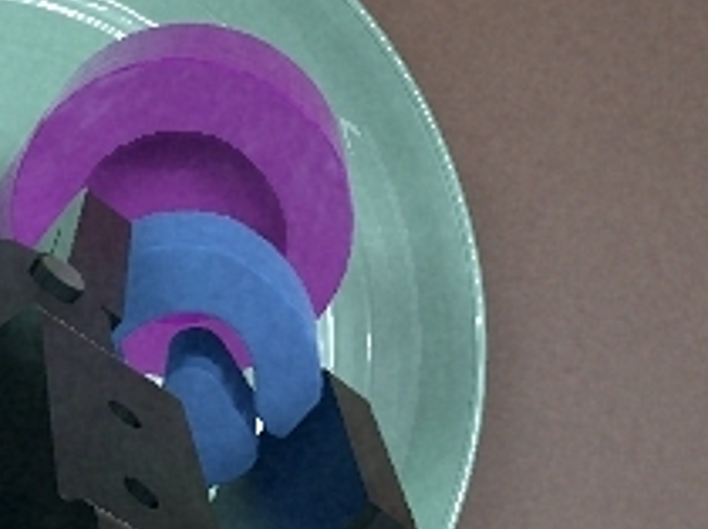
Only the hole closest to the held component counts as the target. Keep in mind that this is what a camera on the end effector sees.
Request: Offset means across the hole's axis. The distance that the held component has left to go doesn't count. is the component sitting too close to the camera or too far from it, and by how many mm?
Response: too close to the camera, 5.1 mm
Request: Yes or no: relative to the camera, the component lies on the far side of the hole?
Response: No
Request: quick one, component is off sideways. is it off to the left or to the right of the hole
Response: to the right
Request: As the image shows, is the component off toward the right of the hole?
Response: Yes
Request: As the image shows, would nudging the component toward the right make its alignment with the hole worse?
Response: Yes
